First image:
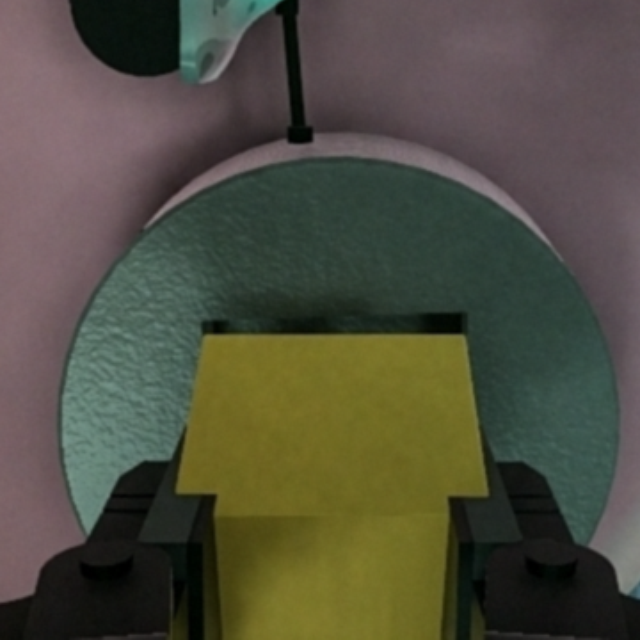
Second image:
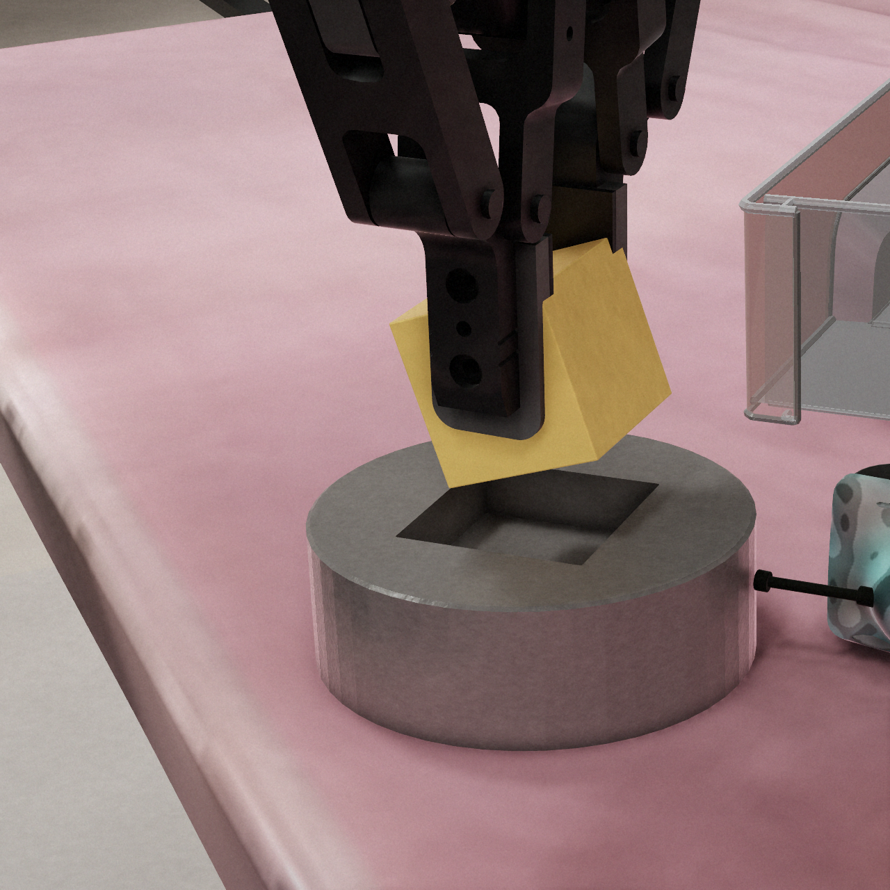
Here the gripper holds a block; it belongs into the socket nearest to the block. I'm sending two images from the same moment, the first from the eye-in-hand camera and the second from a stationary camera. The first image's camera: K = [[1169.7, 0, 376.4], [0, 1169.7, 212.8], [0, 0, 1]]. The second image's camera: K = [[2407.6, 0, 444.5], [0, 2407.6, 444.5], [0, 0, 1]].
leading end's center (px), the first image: x=334, y=429
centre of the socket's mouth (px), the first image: x=339, y=436
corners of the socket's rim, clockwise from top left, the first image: x=201, y=321, x=467, y=311, x=471, y=546, x=216, y=555
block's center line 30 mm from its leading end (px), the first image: x=332, y=599
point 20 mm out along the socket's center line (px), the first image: x=336, y=492
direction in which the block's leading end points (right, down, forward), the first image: [-0.02, -0.50, 0.87]
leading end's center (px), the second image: x=561, y=440
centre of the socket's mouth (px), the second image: x=529, y=509
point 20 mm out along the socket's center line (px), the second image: x=526, y=412
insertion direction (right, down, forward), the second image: [0.05, 0.93, 0.38]
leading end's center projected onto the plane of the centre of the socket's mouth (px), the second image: x=564, y=514
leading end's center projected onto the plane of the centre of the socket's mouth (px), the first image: x=337, y=391
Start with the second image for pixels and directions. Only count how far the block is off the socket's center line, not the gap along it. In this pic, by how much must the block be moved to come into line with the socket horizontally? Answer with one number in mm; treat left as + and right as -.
+6.5 mm
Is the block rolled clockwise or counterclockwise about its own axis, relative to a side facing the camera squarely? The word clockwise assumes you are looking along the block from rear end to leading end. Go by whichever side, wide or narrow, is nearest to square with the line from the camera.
clockwise
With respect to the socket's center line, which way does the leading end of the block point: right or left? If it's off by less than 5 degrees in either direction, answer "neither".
right
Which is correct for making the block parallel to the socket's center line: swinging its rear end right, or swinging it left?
right
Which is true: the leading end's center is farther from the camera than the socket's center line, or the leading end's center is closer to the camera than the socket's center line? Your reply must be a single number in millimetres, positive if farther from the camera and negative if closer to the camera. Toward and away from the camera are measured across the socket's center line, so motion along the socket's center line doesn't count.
-2.9
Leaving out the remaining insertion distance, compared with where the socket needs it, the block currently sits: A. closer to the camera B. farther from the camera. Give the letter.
A
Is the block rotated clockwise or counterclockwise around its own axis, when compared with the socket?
clockwise
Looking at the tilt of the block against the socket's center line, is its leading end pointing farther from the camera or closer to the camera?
closer
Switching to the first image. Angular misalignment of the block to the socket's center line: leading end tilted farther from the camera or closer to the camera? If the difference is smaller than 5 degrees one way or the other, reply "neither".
closer
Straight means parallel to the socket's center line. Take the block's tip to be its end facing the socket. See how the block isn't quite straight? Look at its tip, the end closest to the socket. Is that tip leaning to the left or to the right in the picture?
Left
